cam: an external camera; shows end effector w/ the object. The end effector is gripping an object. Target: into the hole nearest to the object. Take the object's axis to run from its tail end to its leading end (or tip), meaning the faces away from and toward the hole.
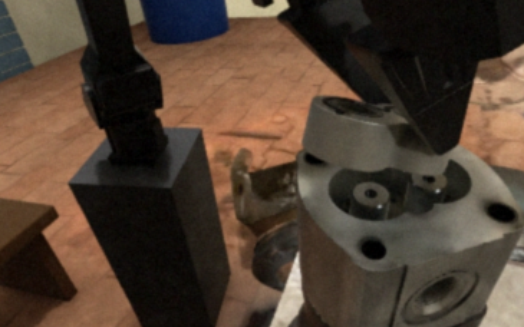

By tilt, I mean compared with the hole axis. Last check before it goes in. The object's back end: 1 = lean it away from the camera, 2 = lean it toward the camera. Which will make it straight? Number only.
2
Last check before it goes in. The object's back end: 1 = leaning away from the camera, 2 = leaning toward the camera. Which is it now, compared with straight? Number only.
1
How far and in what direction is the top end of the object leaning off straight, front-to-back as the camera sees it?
19.2° away from the camera
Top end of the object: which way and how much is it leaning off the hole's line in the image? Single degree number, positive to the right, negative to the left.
8.4°
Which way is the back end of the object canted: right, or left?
It's canted right.
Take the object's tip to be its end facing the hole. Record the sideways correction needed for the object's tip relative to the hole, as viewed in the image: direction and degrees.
Right, 8.4°
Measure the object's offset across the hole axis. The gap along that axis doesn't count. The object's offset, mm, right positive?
-14.3 mm
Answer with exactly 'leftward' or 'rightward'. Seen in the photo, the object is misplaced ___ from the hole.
leftward
